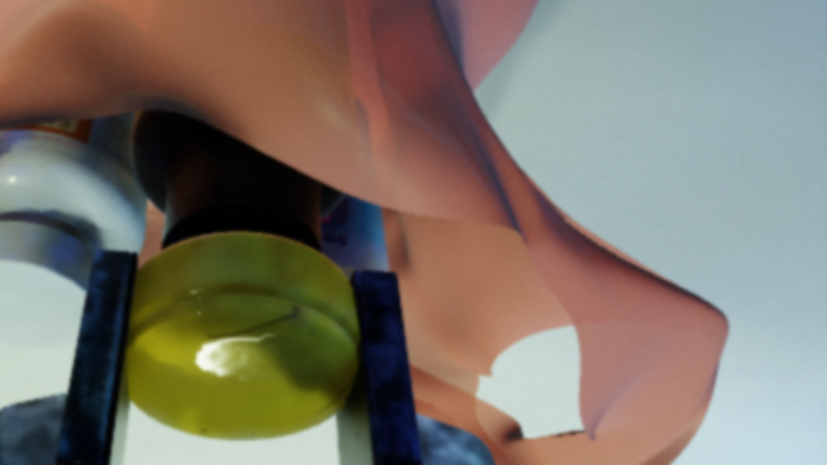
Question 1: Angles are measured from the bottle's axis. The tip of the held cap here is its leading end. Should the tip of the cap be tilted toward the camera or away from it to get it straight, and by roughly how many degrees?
Toward the camera, 5°
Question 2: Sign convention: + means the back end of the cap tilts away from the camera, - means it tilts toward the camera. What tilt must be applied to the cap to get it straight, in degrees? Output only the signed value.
+5
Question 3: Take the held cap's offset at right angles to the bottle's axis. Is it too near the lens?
Yes
